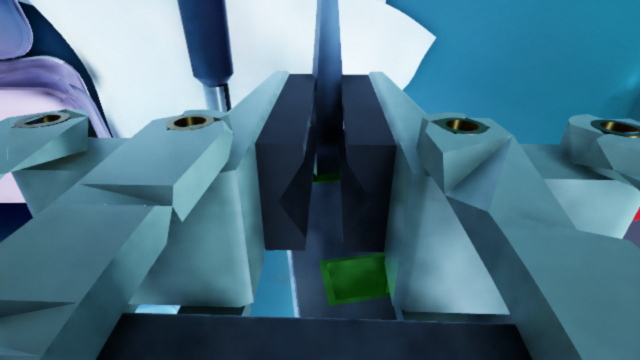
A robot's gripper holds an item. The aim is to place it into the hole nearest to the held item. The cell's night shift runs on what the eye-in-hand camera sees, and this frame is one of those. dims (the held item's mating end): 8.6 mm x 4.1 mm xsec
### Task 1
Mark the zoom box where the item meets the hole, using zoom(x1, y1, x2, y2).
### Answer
zoom(240, 70, 380, 210)
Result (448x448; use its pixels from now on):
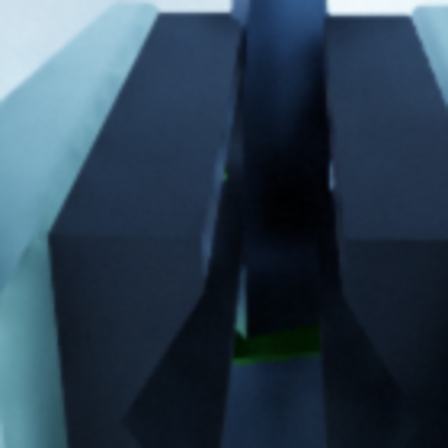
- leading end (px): x=275, y=322
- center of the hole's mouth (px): x=281, y=326
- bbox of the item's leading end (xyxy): [230, 307, 321, 338]
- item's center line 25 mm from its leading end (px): x=278, y=66
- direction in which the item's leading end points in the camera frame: [0.00, 0.89, 0.46]
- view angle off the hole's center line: 59°
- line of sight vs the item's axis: 64°
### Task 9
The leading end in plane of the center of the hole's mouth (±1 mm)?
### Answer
yes
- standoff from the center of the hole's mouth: 0.7 mm
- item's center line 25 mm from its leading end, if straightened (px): x=276, y=73
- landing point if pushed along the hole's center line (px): x=275, y=328
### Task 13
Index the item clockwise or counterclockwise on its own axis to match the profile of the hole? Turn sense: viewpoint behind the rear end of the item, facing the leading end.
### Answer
clockwise
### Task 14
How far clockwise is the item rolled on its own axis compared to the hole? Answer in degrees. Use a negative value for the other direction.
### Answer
-15
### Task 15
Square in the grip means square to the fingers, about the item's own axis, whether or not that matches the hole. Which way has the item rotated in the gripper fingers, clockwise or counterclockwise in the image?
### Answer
Counterclockwise
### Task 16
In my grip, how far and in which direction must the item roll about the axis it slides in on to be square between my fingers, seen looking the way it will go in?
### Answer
26° clockwise
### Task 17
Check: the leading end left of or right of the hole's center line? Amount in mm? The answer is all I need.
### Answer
left, 0.5 mm
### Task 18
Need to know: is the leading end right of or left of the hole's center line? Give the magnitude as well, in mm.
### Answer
left, 0.5 mm
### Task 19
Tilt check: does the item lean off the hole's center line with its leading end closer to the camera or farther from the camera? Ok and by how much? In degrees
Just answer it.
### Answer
closer, 5°
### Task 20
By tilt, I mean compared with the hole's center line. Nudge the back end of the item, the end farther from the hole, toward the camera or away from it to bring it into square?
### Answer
Toward the camera
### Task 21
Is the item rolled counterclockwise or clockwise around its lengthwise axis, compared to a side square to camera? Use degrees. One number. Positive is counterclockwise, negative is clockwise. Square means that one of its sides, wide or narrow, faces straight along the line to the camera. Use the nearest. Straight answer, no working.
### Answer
26
